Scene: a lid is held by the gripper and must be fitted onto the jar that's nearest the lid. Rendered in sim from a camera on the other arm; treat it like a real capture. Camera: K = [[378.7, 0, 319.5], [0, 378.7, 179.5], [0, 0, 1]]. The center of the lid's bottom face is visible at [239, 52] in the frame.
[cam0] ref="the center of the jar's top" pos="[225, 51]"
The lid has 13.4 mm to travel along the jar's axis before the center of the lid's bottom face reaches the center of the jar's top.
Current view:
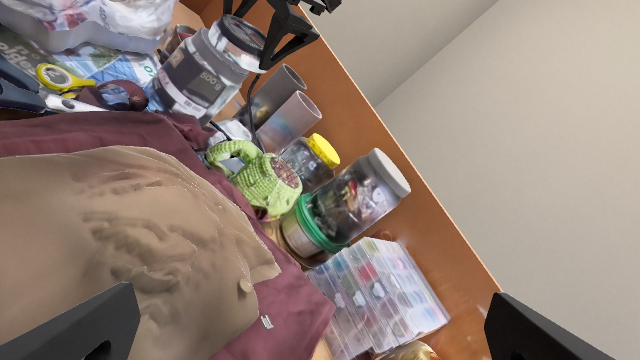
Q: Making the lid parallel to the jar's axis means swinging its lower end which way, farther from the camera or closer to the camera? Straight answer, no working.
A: Closer
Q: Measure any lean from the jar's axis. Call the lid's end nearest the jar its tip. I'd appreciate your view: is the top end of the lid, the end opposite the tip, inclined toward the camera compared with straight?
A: Yes
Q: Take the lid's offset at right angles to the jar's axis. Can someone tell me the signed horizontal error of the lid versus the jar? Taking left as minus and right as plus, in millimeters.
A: +12.4 mm
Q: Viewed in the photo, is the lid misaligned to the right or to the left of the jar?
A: Right
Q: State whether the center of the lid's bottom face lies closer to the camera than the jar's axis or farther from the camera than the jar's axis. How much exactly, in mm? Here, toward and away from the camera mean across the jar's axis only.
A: Can't tell exactly from this view: somewhere between 20.0 mm closer and 1.0 mm farther. I'd look again from closer, or from another side.
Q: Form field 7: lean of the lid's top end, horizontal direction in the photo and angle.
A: Left, 12°
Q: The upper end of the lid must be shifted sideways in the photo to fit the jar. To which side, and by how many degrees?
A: Right, 12°
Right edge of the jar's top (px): [249, 74]
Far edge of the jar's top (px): [231, 46]
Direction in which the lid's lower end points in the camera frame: [-0.57, 0.67, 0.47]
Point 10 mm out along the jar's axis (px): [231, 46]
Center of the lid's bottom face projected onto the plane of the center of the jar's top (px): [232, 59]
